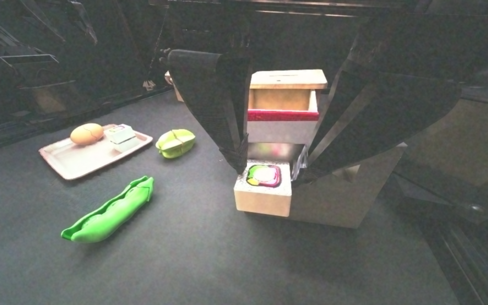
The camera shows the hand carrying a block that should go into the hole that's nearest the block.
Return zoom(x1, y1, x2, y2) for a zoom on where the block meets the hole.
zoom(200, 130, 310, 240)
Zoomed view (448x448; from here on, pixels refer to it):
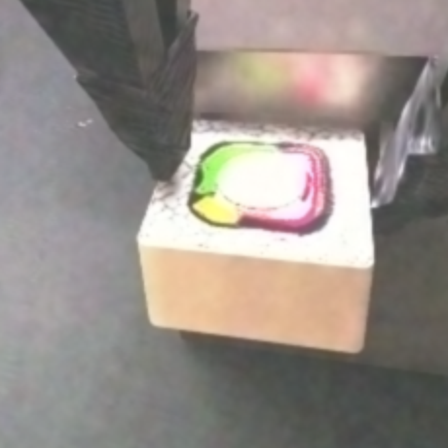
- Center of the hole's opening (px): [293, 158]
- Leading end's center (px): [269, 163]
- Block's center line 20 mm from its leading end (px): [259, 229]
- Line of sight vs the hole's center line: 41°
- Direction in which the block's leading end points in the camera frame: [0.22, -0.52, 0.83]
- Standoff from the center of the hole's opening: 2.7 mm
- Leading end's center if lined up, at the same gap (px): [292, 166]
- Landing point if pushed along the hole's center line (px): [270, 155]
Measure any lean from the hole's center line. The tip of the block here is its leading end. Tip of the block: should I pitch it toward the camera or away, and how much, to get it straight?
Toward, 4°
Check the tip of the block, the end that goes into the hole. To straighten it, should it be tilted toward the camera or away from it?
Toward the camera
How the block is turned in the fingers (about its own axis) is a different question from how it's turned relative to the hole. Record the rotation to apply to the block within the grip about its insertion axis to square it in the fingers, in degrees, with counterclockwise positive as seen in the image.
-9°
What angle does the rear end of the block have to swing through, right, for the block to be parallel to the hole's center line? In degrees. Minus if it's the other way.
0
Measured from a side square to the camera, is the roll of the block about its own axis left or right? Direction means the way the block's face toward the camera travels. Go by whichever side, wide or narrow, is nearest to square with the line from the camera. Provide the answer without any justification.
Left
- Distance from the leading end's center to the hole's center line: 4.8 mm
